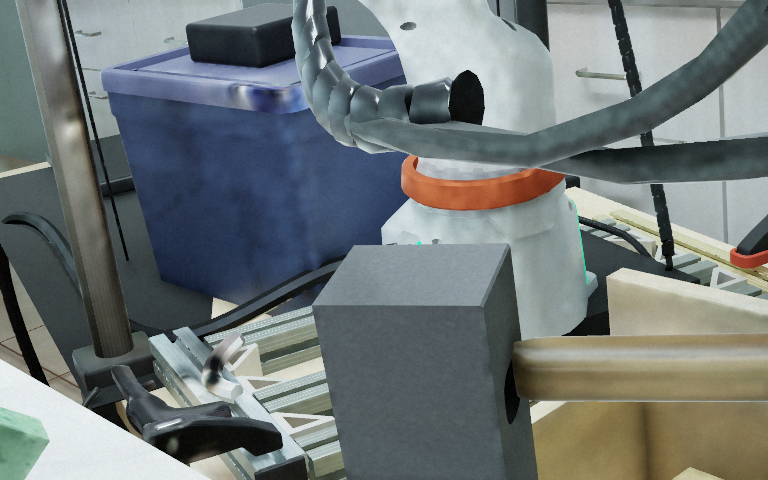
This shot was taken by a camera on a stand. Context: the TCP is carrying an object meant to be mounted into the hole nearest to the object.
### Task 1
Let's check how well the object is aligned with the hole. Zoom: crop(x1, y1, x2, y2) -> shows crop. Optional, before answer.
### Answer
crop(468, 180, 768, 480)
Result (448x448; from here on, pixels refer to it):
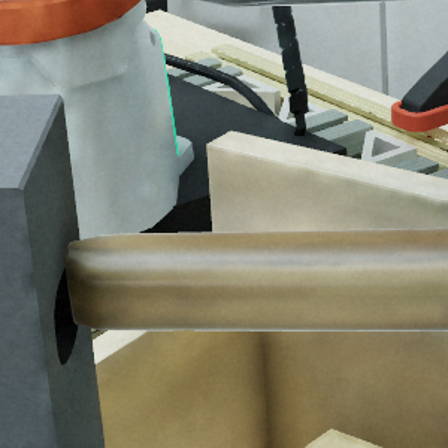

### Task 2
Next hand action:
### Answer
Shift the object 4.6 mm down in the image and 2.8 mm towards the camera. Then push it straight in.

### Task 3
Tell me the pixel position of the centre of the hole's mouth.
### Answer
(67, 312)

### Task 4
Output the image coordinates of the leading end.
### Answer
(73, 282)

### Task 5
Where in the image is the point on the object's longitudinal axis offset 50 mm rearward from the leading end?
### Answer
(405, 282)

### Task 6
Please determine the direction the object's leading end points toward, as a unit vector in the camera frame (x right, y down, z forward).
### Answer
[-0.95, 0.04, 0.32]

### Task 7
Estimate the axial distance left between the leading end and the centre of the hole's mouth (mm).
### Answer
0.3 mm

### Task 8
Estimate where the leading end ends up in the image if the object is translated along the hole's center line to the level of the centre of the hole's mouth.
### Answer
(71, 282)

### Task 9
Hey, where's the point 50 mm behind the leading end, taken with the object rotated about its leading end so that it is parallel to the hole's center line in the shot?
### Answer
(405, 289)
